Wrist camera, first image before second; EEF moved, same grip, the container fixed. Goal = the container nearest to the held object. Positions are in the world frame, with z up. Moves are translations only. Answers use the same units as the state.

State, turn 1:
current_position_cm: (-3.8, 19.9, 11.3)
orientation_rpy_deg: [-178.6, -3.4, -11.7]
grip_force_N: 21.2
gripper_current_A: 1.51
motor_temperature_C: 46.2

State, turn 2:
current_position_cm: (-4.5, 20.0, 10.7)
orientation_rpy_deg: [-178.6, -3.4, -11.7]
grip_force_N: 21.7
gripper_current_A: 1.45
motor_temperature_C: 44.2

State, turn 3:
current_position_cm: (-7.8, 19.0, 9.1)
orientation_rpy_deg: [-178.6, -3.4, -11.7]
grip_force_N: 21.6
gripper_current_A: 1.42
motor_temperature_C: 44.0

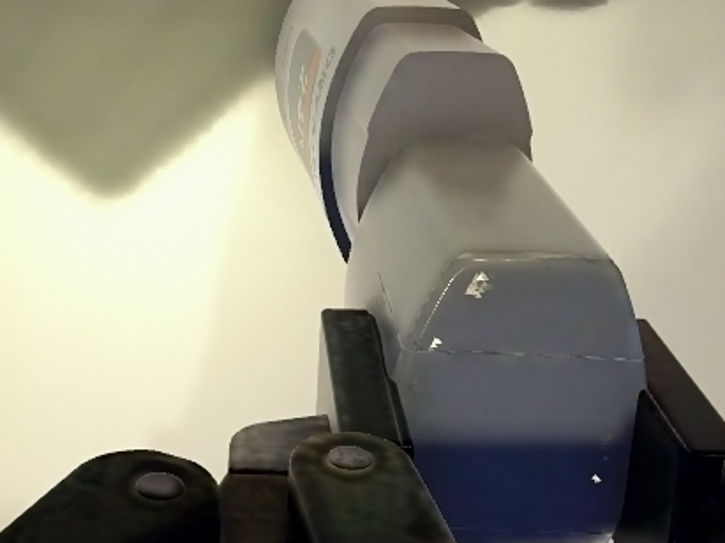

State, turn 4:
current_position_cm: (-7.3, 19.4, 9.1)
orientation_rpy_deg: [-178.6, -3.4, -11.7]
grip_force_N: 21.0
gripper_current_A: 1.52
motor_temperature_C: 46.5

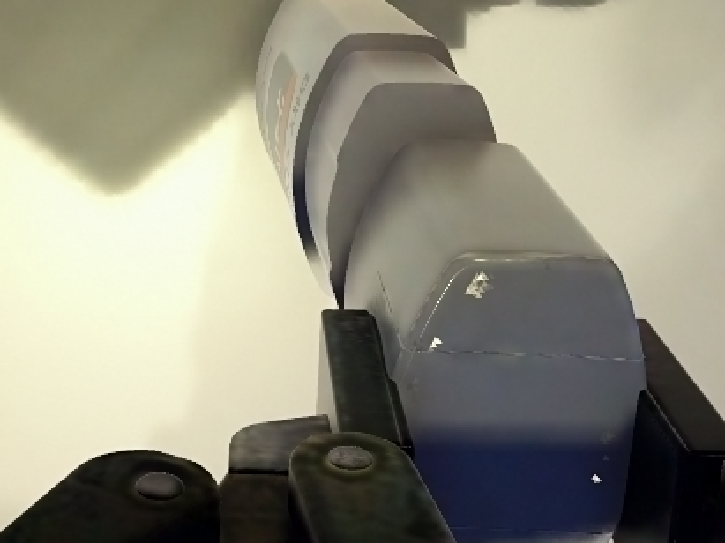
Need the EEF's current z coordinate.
9.1
